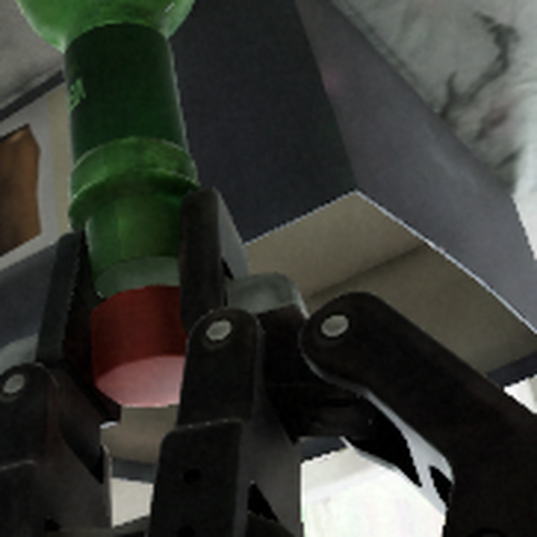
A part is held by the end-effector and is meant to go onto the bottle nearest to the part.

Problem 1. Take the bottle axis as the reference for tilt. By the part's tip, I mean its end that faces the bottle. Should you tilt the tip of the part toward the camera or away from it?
toward
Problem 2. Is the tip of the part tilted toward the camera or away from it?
away
